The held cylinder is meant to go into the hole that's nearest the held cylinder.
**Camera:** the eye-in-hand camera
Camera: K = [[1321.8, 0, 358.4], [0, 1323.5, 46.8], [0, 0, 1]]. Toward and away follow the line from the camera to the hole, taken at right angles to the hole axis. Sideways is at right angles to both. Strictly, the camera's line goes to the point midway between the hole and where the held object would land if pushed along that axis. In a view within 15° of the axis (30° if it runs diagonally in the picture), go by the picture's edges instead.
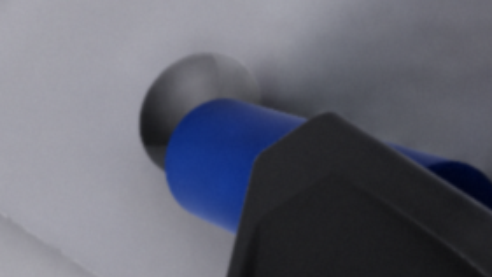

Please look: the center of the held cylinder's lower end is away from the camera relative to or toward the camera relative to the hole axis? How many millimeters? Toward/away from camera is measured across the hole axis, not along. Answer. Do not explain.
Away, 4 mm

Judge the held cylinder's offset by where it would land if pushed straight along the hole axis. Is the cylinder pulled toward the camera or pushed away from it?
pushed

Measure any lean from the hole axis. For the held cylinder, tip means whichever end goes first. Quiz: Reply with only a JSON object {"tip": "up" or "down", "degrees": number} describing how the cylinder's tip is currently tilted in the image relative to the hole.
{"tip": "down", "degrees": 8}

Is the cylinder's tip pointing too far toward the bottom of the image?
Yes

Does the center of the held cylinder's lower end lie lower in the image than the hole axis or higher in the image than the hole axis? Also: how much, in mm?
Lower, 3 mm

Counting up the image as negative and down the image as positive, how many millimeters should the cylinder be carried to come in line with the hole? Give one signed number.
-3 mm
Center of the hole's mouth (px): (201, 116)
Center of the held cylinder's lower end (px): (219, 158)
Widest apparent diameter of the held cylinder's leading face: 124 px
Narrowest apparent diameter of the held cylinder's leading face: 108 px
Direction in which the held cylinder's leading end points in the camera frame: [-0.54, -0.10, 0.84]
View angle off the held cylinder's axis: 29°
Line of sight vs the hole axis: 30°
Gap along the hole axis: 4 mm
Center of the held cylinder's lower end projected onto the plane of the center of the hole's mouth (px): (207, 149)
